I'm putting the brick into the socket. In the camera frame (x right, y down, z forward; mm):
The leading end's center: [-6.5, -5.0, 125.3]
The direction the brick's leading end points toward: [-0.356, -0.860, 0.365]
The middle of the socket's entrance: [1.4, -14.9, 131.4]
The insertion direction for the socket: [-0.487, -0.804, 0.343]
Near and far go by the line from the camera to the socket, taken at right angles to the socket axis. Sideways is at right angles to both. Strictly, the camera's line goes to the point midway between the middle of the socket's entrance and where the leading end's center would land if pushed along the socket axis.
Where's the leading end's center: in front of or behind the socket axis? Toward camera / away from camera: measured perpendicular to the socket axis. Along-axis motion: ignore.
in front
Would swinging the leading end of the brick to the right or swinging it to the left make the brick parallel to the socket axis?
left
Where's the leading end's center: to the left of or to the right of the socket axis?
left
